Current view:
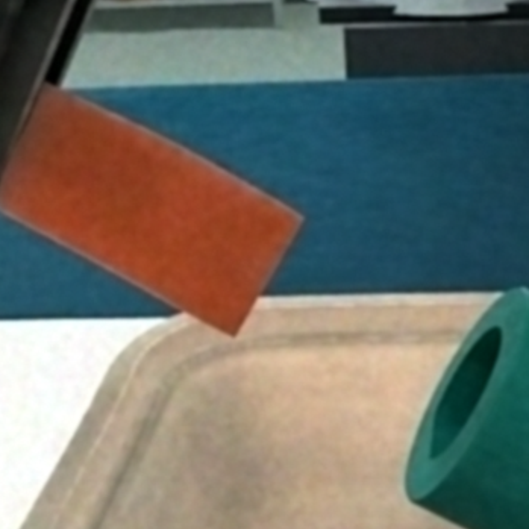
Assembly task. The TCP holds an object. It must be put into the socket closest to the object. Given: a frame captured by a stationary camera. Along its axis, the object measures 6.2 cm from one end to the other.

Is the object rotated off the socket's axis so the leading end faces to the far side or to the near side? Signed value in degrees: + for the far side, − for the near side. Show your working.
Leading end at [271, 279]
30 mm back along its center line: [68, 171]
If it were straight, that would be at [65, 169]
The difference has a component of 2.3 px to the far side
At about 1.52 px/mm, that's 2.3 / 1.52 = 1.5 mm
Its rear end leans asin(1.5 / 30) = 3° that way, so its leading end points to the near side
=> -3
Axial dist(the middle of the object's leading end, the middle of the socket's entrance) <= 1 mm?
No
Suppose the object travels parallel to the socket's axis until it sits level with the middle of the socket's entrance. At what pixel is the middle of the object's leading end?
[465, 382]
